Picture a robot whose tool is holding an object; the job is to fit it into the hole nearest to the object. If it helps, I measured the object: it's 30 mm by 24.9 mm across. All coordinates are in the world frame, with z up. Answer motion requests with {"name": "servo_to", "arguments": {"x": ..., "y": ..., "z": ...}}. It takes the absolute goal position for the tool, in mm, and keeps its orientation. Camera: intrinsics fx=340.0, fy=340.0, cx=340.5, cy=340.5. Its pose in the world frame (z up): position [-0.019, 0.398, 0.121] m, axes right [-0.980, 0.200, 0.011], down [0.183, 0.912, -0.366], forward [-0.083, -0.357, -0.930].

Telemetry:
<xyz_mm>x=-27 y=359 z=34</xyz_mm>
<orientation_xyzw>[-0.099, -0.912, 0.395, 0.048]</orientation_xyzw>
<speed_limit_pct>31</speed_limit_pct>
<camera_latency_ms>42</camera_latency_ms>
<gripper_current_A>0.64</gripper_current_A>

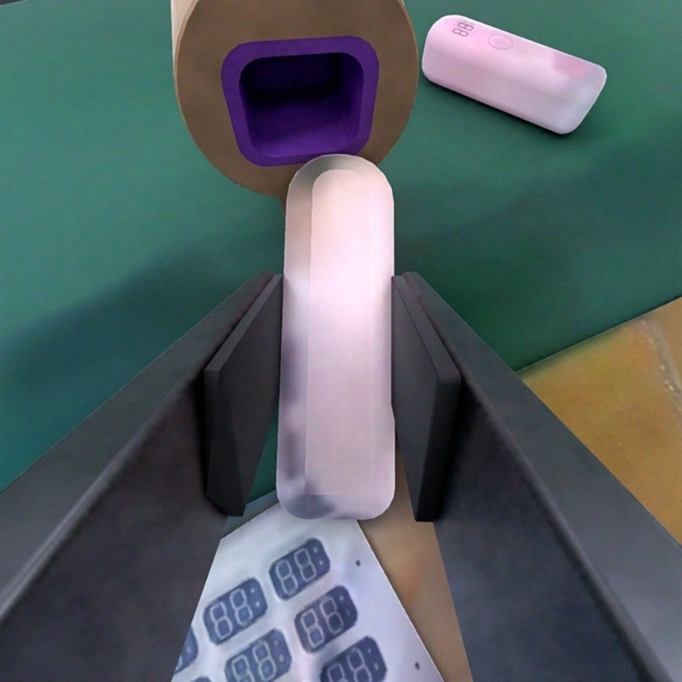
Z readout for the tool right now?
34
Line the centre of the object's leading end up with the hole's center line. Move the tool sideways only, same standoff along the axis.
{"name": "servo_to", "arguments": {"x": -18, "y": 359, "z": 50}}
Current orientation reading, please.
[-0.099, -0.912, 0.395, 0.048]
